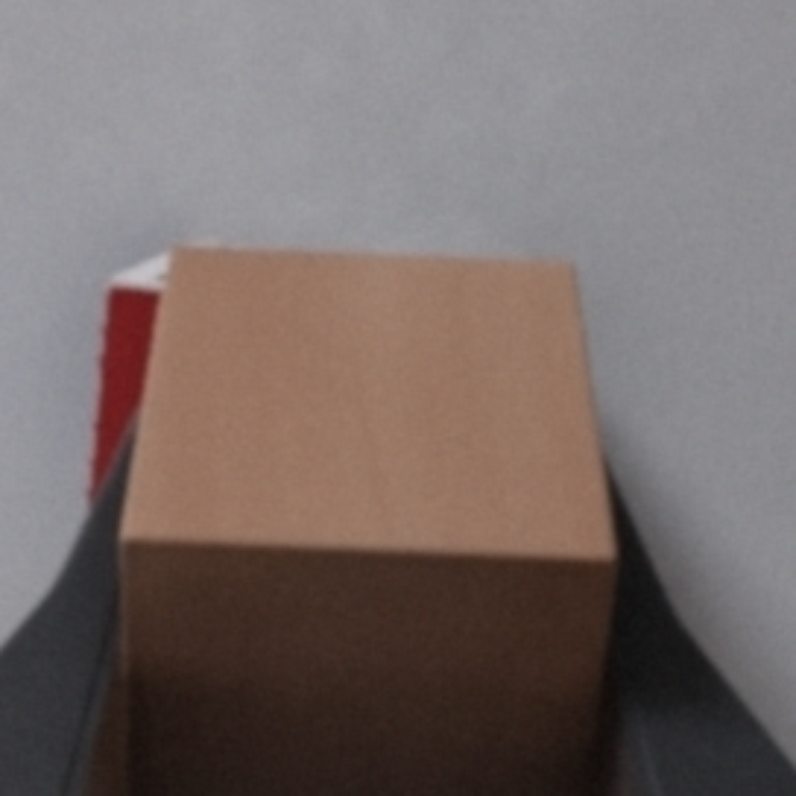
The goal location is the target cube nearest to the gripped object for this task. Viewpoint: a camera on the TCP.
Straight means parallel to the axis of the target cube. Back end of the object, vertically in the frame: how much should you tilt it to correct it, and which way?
27°, up

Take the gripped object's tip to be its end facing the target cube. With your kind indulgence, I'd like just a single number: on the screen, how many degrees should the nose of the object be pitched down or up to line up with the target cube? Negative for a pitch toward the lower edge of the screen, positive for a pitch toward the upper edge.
-27°

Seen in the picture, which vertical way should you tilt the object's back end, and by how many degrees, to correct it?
Up, 27°

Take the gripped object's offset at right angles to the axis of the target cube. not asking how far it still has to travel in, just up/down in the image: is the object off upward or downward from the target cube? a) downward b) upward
b

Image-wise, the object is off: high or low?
High

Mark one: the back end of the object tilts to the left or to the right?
right

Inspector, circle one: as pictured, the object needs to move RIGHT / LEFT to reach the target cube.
Left

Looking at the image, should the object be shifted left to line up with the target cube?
Yes

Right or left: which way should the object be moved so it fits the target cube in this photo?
left
